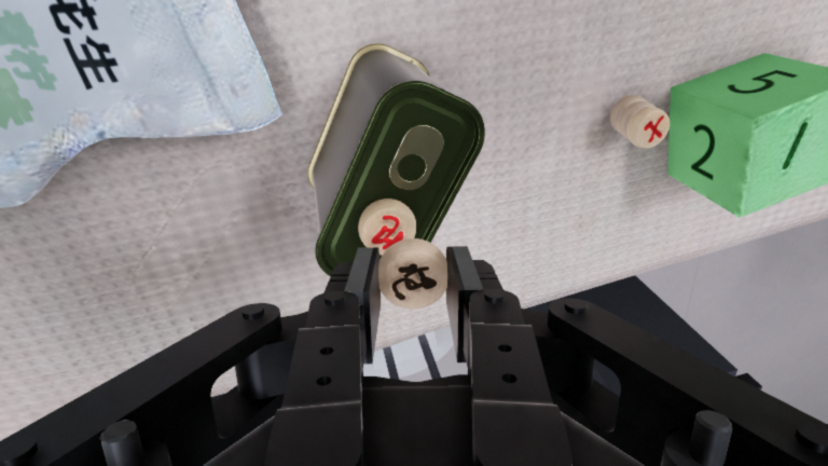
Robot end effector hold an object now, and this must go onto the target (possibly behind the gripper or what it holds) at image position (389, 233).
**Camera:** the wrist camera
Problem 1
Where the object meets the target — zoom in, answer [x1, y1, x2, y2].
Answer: [300, 110, 490, 300]
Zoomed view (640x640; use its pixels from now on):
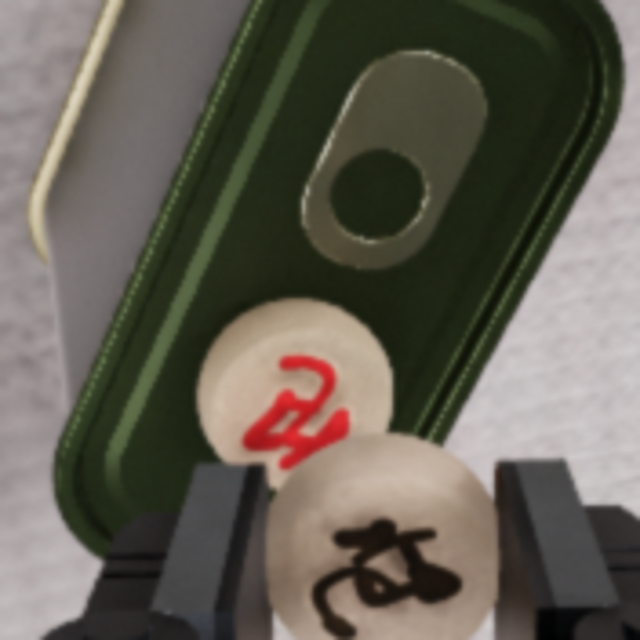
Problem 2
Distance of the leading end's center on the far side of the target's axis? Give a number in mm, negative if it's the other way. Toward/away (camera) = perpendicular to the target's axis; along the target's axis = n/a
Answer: -6
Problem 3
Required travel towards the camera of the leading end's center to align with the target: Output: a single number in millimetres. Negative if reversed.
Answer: -6
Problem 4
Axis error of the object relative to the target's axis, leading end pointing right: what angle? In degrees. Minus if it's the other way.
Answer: 11
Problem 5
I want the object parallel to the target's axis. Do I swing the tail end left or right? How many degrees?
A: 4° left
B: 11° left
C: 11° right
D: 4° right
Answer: C
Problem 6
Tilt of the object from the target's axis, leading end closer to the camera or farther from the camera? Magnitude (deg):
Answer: Farther, 5°
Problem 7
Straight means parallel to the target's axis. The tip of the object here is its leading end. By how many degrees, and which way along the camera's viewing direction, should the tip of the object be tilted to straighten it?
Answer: 5° toward the camera
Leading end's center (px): (381, 526)
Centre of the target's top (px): (303, 415)
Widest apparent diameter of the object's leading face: 227 px
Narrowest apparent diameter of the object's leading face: 190 px
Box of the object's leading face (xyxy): [268, 427, 495, 617]
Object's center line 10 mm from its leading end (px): (383, 581)
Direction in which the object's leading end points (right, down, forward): [-0.02, -0.49, 0.87]
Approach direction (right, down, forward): [-0.23, -0.50, 0.84]
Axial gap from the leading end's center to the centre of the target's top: 35 mm
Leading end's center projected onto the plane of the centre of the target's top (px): (316, 365)
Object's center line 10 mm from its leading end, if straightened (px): (404, 582)
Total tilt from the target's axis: 12°
